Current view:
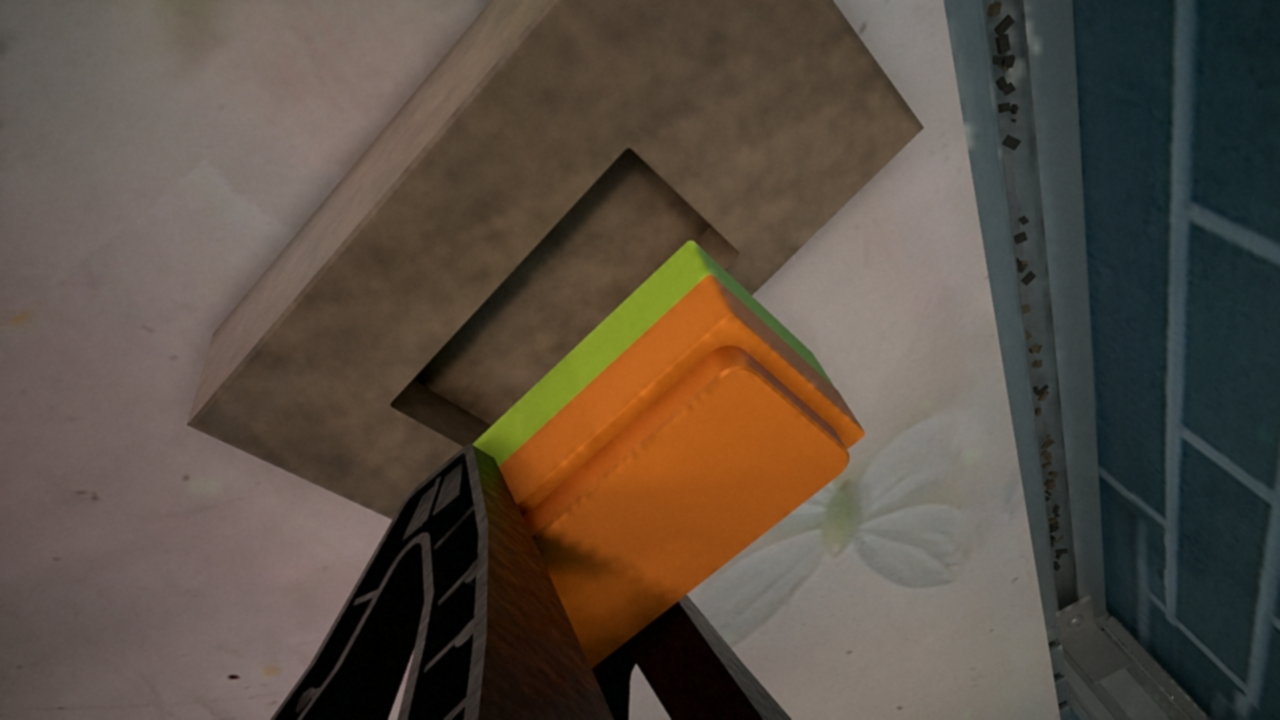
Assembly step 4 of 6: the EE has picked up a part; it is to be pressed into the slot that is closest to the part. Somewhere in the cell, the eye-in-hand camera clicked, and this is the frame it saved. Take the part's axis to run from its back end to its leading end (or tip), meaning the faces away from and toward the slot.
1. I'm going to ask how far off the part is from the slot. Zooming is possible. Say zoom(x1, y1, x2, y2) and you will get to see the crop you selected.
zoom(180, 0, 900, 720)
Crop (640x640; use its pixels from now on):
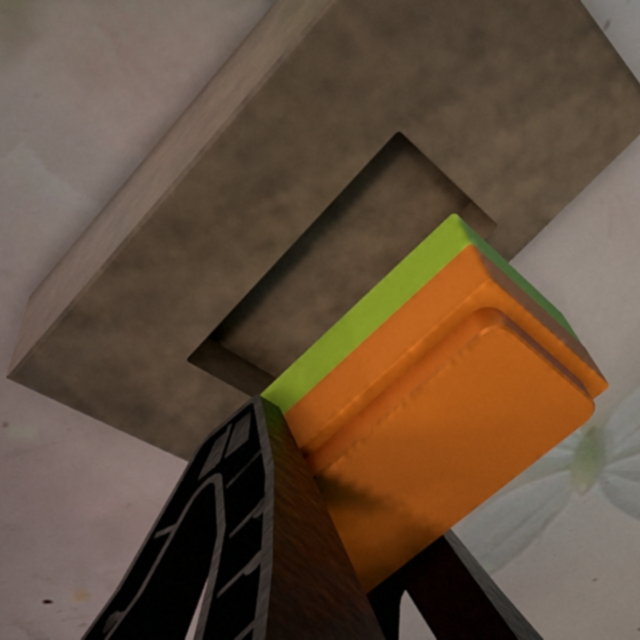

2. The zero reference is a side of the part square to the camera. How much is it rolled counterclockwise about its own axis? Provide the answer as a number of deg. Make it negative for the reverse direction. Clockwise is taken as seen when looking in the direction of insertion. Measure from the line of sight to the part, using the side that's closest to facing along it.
33

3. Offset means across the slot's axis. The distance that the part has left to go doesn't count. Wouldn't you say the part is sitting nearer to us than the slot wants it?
No

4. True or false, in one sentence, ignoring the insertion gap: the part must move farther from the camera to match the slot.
False, it must not move farther from the camera.

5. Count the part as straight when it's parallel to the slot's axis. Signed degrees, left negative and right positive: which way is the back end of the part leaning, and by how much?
-5°

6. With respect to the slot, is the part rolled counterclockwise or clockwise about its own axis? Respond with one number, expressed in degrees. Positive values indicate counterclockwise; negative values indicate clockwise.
0
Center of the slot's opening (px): [344, 292]
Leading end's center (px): [380, 384]
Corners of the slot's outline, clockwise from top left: [398, 129], [498, 225], [299, 423], [185, 360]
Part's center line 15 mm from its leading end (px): [395, 443]
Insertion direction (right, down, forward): [-0.28, -0.53, 0.80]
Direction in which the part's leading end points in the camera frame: [-0.19, -0.55, 0.81]
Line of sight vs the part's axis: 40°
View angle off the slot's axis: 33°
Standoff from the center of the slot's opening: 29.1 mm
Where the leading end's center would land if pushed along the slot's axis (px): [346, 301]
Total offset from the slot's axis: 2.4 mm
